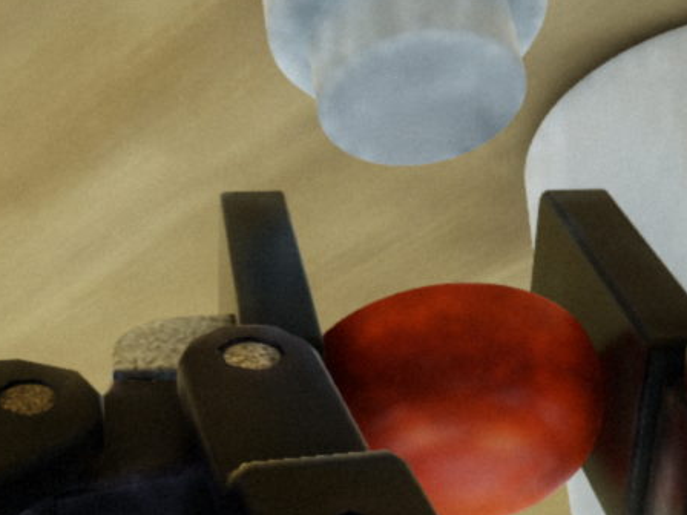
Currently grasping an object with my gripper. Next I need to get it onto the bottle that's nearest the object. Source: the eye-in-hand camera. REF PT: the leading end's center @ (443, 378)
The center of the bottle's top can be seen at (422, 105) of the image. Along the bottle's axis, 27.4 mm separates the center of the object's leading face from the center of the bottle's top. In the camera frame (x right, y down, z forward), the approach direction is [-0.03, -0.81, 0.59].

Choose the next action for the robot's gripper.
Tilt the object's rear end 9° further from the camera, pivoting on its leading end. Shift the object 0.29 cm to the right and 0.97 cm nearer to the camera. Then slide it straight on.
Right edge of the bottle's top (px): (529, 85)
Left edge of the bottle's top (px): (317, 125)
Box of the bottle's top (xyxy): [317, 34, 528, 168]
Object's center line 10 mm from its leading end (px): (459, 461)
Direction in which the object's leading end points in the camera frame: [-0.01, -0.71, 0.71]
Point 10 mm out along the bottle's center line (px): (436, 180)
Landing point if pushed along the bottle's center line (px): (405, 164)
